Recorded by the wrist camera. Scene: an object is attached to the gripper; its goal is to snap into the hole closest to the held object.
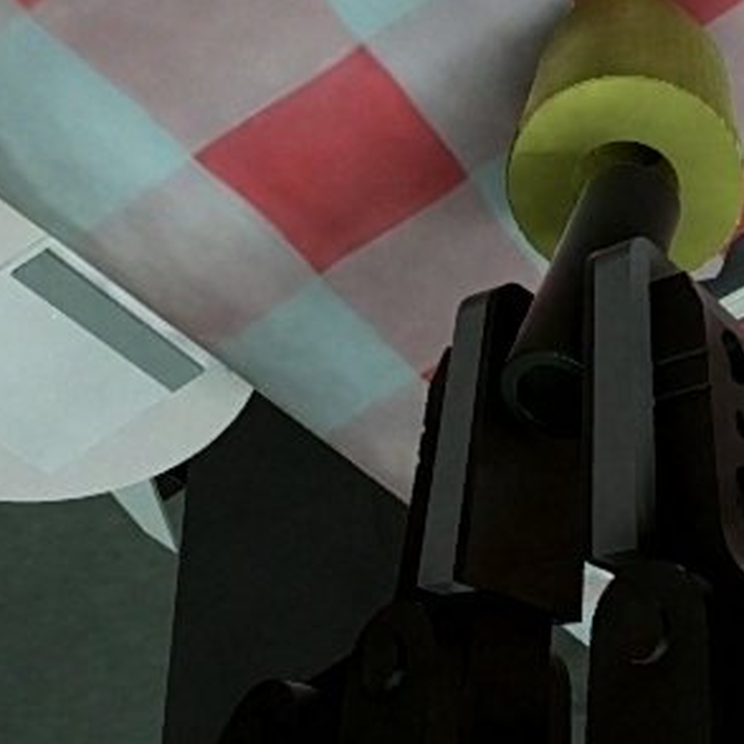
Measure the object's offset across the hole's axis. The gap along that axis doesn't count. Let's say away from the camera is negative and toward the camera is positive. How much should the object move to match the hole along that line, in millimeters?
-4 mm
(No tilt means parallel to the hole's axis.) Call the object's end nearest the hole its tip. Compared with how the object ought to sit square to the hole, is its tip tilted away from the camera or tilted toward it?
Toward it
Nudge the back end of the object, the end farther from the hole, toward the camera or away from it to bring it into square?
Toward the camera
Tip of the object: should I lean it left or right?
Left.
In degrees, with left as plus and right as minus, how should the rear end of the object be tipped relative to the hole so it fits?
-10°
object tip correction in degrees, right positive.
-10
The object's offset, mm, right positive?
1 mm
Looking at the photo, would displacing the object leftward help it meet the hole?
Yes
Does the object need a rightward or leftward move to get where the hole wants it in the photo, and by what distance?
Leftward, 1 mm
